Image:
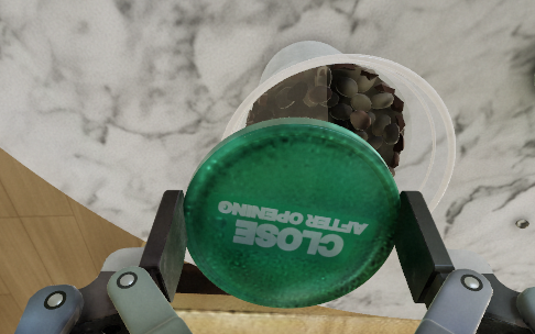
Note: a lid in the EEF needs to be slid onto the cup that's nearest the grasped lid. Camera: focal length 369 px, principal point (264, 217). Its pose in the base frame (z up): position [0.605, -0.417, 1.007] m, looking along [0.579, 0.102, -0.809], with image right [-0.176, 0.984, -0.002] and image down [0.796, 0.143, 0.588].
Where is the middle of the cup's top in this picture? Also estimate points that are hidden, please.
(334, 179)
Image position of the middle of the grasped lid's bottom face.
(289, 221)
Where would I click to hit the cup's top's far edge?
(345, 264)
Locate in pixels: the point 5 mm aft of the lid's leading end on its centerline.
(290, 228)
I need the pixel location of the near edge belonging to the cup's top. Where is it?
(317, 57)
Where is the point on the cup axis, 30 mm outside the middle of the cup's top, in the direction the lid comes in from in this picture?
(347, 223)
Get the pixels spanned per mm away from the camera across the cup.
2.1
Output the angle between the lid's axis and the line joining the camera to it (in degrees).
33 deg
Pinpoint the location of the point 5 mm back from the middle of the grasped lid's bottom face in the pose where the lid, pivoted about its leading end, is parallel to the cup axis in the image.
(290, 229)
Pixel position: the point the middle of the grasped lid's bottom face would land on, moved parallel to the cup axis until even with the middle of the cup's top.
(288, 206)
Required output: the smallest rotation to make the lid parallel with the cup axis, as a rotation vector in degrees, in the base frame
[-1, 4, 0]
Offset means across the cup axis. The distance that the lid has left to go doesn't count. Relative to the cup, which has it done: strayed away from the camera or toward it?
away
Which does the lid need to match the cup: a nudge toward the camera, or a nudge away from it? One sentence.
It needs a nudge toward the camera.
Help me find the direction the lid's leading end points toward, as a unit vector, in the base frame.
[0.06, 0.02, -1.00]
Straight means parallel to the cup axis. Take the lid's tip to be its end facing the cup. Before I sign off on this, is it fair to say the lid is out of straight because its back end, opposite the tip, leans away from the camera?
No
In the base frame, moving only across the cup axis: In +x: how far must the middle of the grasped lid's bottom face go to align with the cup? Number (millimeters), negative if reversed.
-16.3
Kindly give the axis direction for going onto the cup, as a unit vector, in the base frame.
[0.00, 0.00, -1.00]
